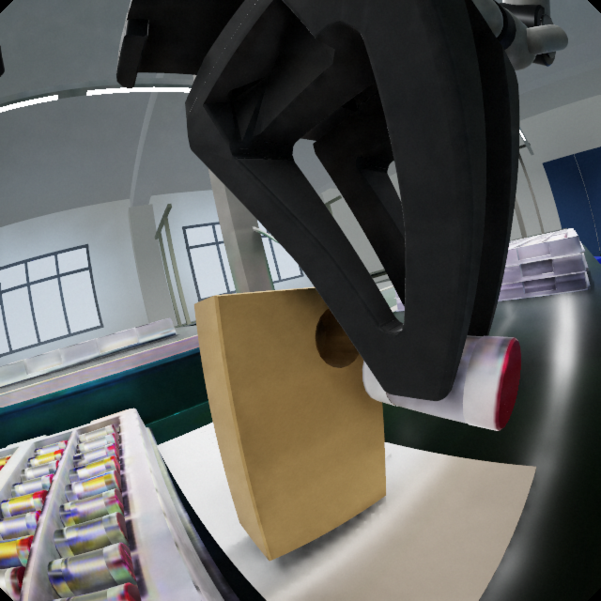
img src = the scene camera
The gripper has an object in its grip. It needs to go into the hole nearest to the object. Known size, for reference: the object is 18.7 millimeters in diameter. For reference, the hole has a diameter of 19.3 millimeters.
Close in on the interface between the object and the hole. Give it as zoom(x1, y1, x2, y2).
zoom(210, 210, 570, 570)
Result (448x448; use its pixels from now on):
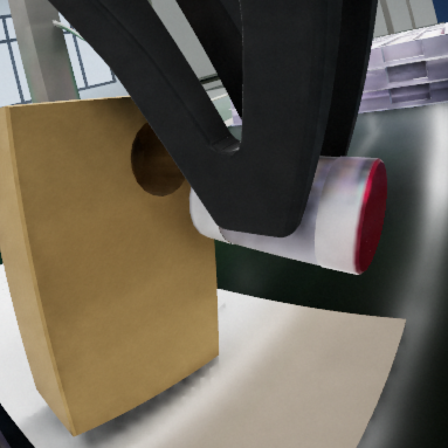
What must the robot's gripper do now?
Tilt the object's back end 4° up in the image and 3° closer to the camera, pivoting on its leading end. Shift the object 7.6 mm up in the image and 1.2 mm closer to the camera. Then push it straight in.
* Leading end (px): (217, 193)
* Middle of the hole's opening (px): (162, 157)
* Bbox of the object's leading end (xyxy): [187, 149, 242, 236]
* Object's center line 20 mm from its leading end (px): (302, 207)
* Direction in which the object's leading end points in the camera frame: [-0.57, 0.01, 0.82]
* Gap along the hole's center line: 17.2 mm
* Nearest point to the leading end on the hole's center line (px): (215, 157)
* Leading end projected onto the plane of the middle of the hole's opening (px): (164, 188)
